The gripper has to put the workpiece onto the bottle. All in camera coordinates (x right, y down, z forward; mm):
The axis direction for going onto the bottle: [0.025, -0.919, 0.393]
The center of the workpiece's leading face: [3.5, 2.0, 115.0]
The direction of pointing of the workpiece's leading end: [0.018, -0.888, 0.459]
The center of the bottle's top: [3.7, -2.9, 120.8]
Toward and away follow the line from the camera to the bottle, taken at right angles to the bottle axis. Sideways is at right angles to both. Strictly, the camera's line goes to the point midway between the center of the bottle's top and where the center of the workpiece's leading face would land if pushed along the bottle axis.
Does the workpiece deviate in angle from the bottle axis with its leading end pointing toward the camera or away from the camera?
away
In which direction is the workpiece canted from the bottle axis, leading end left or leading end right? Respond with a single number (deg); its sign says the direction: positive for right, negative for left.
-0.5
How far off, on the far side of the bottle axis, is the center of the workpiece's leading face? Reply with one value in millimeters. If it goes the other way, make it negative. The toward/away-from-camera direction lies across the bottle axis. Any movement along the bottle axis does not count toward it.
-3.4
